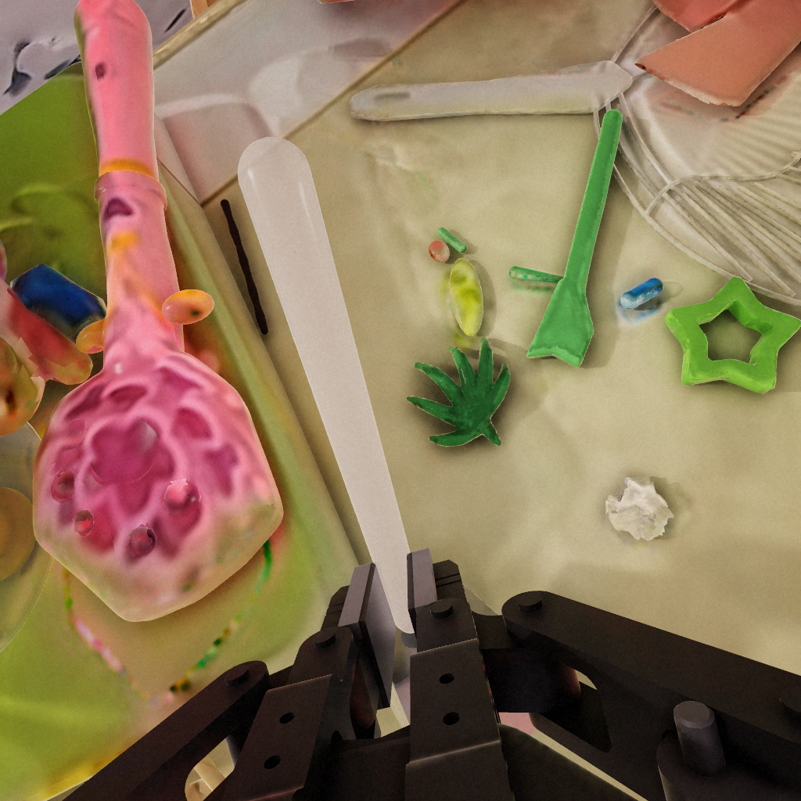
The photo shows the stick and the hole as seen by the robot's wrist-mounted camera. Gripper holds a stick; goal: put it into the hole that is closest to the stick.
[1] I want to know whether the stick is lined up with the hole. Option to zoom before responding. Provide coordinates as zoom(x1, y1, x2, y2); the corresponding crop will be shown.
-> zoom(290, 500, 490, 700)
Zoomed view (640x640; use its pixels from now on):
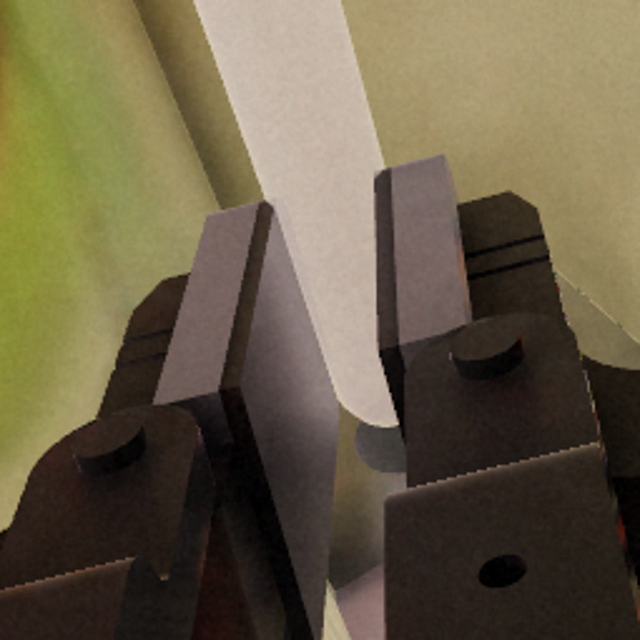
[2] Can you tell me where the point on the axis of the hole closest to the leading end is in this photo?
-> (415, 403)
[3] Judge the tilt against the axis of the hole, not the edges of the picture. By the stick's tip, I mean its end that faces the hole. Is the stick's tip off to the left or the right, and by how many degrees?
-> The left, 4°
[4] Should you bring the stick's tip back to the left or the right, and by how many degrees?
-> The right, 4°
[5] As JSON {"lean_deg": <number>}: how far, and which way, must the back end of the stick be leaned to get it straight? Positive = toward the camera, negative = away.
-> {"lean_deg": 2}
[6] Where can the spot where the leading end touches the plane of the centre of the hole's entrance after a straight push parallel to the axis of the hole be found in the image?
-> (405, 432)
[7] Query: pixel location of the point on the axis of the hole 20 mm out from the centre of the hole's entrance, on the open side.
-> (352, 241)
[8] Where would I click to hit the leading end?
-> (398, 414)
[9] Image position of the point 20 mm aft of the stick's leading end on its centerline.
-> (340, 224)
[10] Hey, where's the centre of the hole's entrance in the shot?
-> (421, 421)
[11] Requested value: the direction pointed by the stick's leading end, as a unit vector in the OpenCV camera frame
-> [0.28, 0.95, 0.15]
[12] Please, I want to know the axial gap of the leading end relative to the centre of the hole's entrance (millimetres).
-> 2.0
